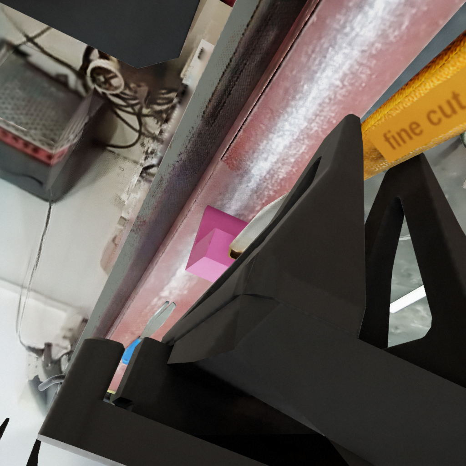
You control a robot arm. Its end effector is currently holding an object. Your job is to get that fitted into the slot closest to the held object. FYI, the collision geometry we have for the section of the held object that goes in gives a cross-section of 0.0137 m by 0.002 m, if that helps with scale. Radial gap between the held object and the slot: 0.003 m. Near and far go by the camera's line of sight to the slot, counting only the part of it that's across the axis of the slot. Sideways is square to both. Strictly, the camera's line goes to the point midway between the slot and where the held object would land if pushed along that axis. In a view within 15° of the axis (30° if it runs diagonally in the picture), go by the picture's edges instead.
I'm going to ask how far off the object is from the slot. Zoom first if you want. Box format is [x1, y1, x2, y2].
[170, 200, 280, 310]
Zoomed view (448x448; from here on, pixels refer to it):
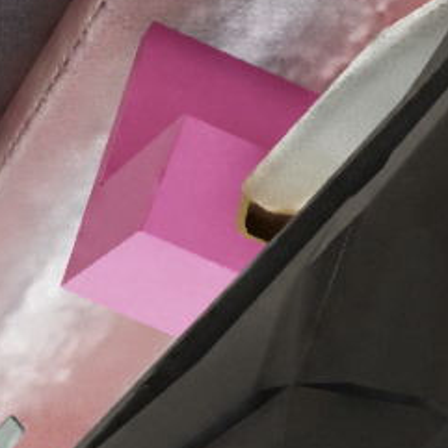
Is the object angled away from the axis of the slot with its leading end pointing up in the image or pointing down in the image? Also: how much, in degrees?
down, 1°
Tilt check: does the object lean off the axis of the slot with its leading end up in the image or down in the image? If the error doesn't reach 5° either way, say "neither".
neither
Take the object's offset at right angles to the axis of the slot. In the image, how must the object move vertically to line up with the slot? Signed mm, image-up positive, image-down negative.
-7 mm
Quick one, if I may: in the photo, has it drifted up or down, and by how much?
Up, 7 mm
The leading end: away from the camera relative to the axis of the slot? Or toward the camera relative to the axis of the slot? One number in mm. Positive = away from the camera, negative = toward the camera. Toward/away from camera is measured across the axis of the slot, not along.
-5
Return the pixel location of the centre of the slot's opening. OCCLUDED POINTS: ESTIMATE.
x=315, y=232
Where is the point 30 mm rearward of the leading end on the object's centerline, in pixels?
x=339, y=149
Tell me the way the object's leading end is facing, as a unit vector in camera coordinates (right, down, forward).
[-0.30, 0.24, 0.92]
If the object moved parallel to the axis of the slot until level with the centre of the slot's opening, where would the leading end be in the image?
x=259, y=205
